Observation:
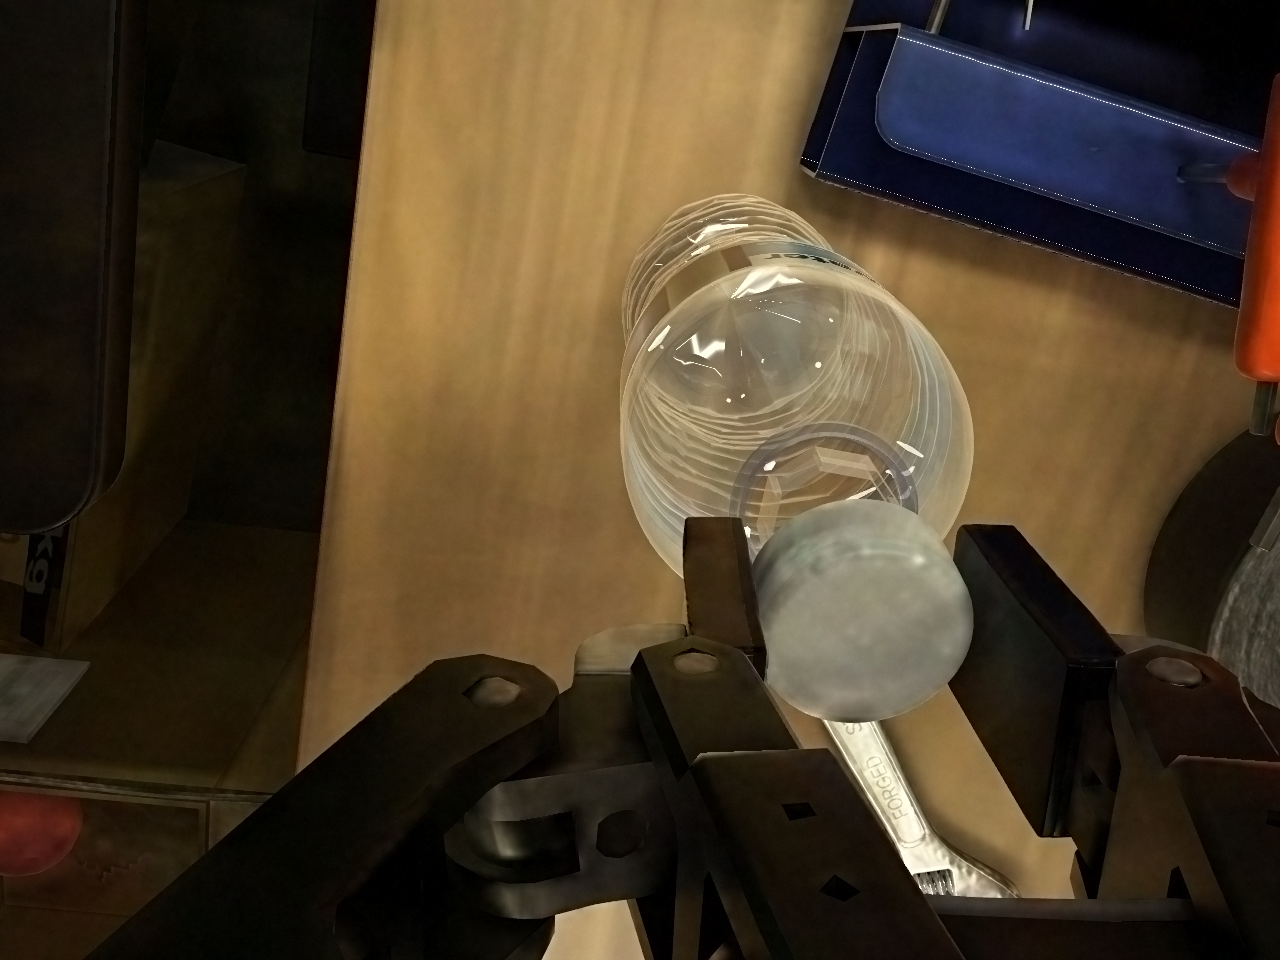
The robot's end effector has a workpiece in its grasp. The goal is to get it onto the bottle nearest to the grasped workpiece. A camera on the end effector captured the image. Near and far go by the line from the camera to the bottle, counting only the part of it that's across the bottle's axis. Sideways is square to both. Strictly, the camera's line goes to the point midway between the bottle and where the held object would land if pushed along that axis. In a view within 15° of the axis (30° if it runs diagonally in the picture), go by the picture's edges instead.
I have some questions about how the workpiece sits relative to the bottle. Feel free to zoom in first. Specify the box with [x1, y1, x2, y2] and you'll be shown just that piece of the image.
[650, 310, 1080, 740]
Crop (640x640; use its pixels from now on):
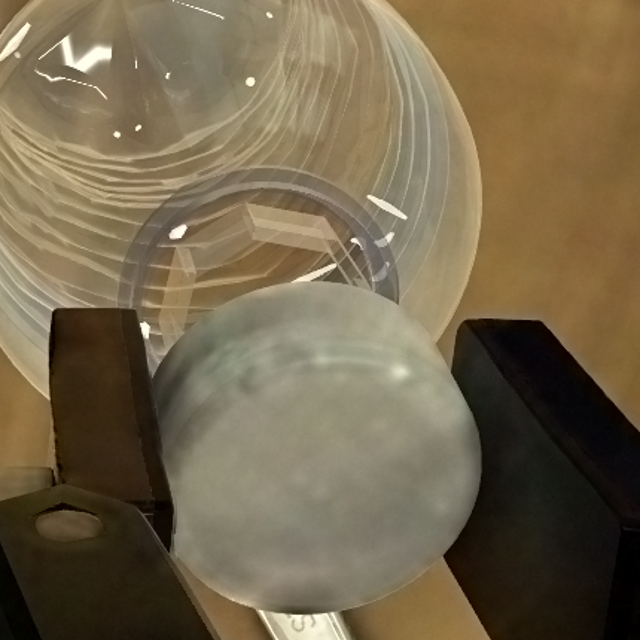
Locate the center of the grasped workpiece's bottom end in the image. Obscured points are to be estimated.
(296, 417)
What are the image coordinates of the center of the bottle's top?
(271, 328)
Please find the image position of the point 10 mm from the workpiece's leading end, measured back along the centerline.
(316, 488)
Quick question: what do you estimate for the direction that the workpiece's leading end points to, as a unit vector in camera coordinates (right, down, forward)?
[-0.03, -0.49, 0.87]
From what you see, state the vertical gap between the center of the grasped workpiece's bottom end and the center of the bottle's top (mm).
32 mm
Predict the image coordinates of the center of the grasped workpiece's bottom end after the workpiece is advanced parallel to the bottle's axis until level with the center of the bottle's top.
(248, 290)
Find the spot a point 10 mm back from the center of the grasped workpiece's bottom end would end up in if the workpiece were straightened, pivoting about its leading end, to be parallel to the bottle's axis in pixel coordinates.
(314, 468)
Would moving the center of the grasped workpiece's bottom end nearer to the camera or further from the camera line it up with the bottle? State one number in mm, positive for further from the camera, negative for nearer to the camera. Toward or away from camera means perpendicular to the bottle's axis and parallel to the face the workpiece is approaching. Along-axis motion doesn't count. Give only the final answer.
5
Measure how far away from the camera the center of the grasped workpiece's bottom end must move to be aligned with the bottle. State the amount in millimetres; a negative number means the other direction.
5
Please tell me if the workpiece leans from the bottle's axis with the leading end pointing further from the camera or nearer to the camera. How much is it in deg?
Nearer, 11 deg
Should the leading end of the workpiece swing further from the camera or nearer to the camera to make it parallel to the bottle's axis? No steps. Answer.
Further
